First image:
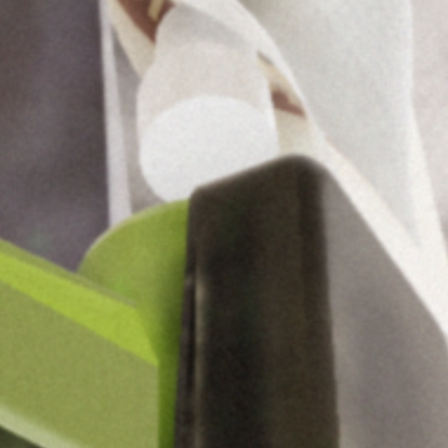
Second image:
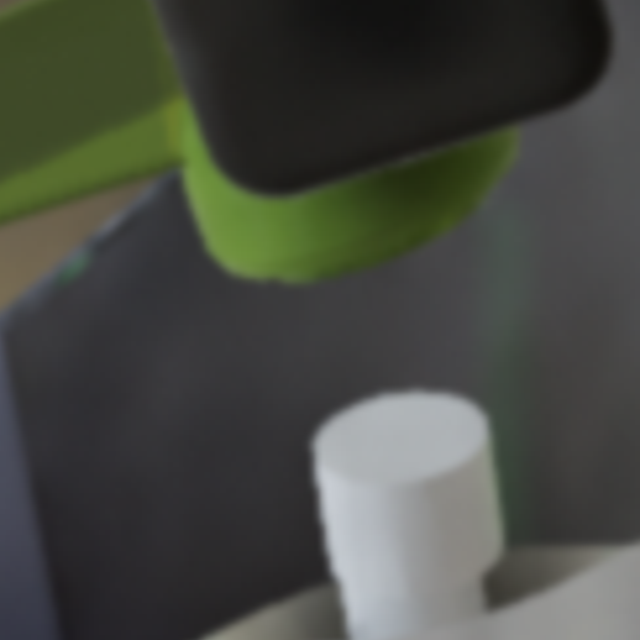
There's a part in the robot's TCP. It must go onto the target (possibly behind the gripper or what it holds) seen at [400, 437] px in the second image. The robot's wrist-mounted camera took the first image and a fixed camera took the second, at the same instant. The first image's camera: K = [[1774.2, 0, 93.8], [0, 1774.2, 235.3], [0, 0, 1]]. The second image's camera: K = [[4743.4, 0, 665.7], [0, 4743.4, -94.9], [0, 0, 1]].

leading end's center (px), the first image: [214, 261]
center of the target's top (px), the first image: [209, 155]
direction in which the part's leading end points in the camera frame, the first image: [0.02, -0.80, 0.61]
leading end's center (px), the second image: [381, 227]
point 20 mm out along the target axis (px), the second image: [355, 114]
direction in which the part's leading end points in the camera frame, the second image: [0.35, 0.91, 0.24]
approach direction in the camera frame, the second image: [0.10, 0.91, 0.40]
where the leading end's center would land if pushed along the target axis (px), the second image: [410, 435]
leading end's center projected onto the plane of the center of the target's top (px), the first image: [205, 150]
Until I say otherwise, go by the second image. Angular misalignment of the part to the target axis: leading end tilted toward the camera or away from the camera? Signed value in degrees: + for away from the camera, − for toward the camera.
-10
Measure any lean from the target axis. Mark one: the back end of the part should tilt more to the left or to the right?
right
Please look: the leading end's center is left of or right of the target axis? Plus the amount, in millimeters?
right, 0.6 mm
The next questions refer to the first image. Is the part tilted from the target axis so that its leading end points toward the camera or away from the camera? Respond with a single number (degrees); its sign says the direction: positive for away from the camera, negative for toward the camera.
-17
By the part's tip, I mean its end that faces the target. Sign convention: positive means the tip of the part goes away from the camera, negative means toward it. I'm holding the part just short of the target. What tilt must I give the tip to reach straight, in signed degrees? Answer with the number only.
17
